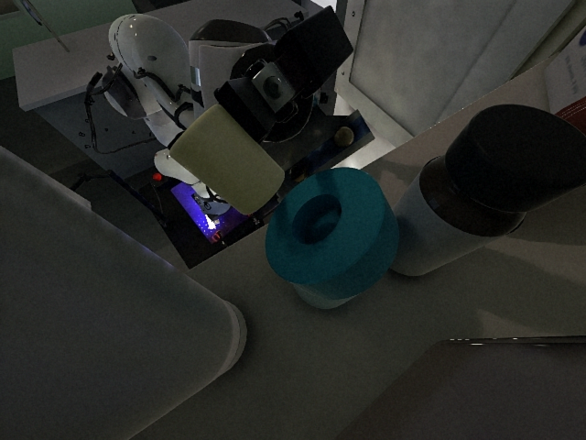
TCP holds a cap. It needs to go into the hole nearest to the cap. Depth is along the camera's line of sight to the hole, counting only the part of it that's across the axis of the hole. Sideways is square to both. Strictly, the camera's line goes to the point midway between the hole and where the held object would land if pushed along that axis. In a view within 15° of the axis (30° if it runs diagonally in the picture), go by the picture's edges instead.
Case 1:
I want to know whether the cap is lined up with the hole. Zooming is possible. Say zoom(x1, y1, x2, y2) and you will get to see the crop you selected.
zoom(130, 70, 380, 320)
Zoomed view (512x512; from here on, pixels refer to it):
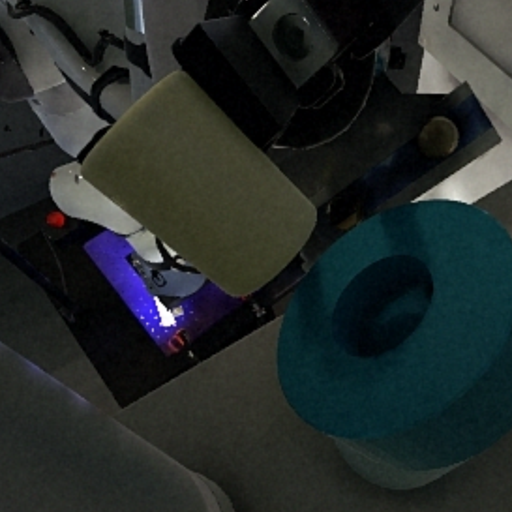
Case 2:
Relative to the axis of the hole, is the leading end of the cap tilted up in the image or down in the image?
Down
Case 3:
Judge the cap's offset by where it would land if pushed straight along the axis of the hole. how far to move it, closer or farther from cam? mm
closer, 5 mm
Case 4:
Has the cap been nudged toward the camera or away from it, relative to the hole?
Away from it
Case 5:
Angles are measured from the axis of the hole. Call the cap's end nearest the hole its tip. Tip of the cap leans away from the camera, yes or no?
No
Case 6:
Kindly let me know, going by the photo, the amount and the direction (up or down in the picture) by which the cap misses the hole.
Down, 8 mm
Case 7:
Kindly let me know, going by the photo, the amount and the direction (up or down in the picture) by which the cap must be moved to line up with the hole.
Up, 8 mm
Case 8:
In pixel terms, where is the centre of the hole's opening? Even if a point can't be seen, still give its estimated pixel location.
x=379, y=303
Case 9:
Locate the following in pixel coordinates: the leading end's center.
x=274, y=253
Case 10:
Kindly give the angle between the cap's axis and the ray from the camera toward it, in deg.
73
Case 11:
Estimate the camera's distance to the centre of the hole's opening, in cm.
10.5 cm
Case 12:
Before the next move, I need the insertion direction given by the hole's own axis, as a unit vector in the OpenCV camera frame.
[0.57, 0.52, 0.64]
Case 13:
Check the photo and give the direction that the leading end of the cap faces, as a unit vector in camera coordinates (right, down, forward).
[0.63, 0.62, 0.46]
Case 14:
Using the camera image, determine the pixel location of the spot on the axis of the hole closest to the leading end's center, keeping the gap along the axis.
x=310, y=232
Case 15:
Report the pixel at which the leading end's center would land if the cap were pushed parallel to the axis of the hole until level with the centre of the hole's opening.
x=346, y=317
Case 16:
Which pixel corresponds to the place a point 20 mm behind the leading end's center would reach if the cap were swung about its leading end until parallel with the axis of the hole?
x=200, y=186
